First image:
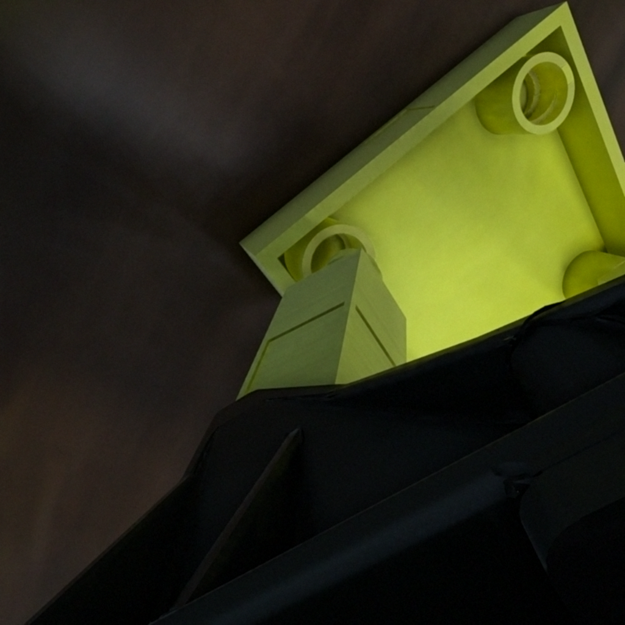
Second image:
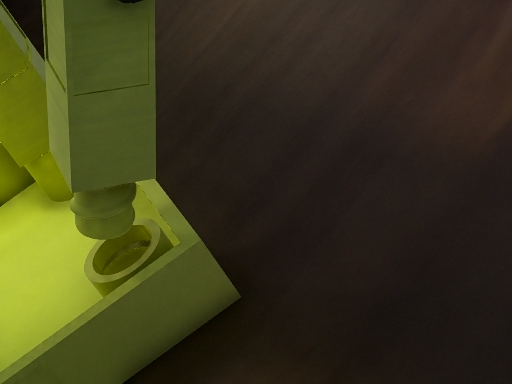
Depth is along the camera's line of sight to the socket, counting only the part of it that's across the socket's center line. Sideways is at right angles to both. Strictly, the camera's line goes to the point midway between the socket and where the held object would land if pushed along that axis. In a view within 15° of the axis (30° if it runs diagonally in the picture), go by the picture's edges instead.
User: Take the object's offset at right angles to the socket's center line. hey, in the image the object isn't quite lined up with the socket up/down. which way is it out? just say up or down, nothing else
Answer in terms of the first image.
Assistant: down

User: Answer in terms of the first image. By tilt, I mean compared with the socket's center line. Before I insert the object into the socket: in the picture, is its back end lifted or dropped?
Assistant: Dropped

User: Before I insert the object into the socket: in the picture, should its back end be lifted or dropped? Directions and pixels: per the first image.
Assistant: Lifted

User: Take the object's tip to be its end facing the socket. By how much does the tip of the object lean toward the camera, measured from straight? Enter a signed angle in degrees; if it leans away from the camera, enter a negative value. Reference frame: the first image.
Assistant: -19°

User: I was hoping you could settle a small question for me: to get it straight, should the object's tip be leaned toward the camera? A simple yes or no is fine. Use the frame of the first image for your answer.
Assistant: Yes

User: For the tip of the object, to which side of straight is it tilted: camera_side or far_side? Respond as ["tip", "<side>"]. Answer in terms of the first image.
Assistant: ["tip", "far_side"]
